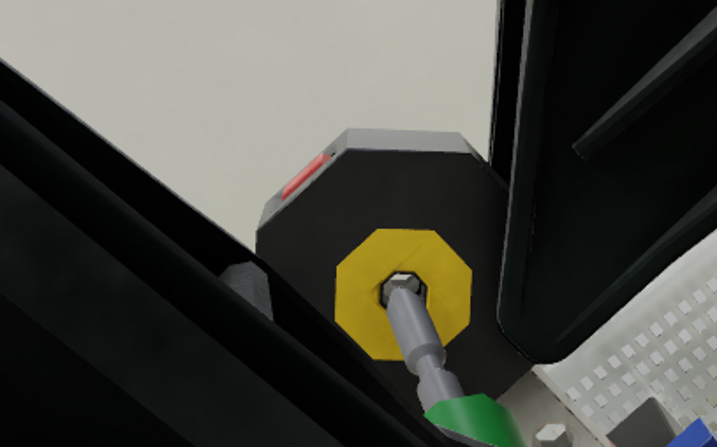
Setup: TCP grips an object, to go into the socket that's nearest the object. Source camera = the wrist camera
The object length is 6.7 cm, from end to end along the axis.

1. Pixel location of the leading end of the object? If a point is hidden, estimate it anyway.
x=399, y=293

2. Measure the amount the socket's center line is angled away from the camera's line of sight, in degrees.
13.1°

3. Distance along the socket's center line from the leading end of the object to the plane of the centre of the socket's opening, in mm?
Hard to tell from nearly end-on: roughly 8 to 34 mm. A side view would help.

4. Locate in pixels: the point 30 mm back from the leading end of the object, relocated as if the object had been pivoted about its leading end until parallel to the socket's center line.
x=406, y=343

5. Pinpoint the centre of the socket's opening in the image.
x=403, y=295

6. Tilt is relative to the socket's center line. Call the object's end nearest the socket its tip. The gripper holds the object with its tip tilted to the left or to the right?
The tip is tilted to the left.

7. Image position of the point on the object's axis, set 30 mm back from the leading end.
x=452, y=421

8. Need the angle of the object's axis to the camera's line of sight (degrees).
39.5°

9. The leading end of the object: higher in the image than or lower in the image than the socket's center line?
higher

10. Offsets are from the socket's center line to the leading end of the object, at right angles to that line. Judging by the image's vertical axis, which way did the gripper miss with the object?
Up

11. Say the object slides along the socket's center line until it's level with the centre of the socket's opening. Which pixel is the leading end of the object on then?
x=396, y=271

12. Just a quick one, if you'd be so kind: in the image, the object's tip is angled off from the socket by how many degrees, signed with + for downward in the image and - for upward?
-24.0°

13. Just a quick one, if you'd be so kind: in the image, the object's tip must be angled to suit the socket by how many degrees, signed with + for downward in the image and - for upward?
+24.0°
